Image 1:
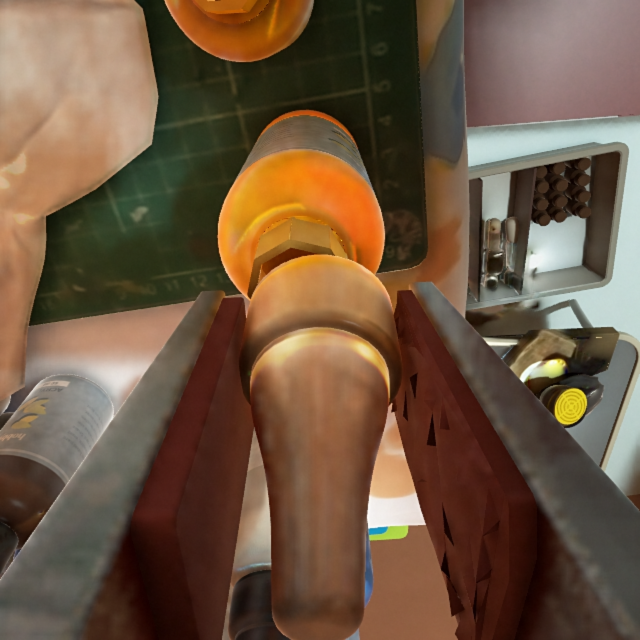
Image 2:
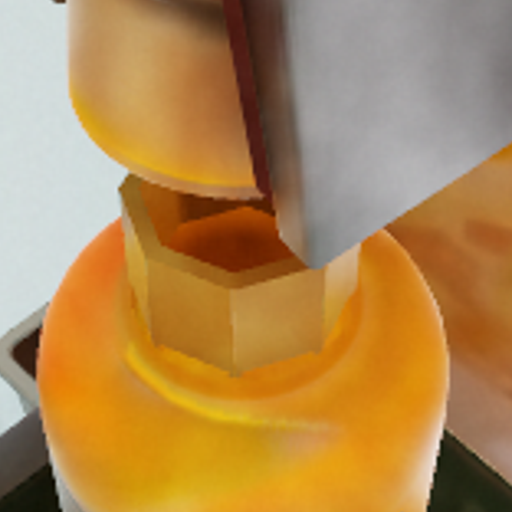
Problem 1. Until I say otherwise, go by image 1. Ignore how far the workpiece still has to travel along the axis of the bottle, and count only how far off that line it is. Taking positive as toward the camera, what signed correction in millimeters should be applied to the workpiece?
+1.4 mm
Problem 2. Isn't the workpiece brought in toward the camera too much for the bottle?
No
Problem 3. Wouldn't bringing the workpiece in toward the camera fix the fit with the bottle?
Yes
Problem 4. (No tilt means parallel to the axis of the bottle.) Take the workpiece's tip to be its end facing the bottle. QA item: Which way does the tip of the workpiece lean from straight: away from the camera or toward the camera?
The tip leans 4° toward the camera.
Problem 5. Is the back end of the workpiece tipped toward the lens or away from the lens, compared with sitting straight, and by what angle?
Away from the lens, 4°
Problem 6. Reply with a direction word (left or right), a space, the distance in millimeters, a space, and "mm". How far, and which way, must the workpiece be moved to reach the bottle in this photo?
left 3.7 mm
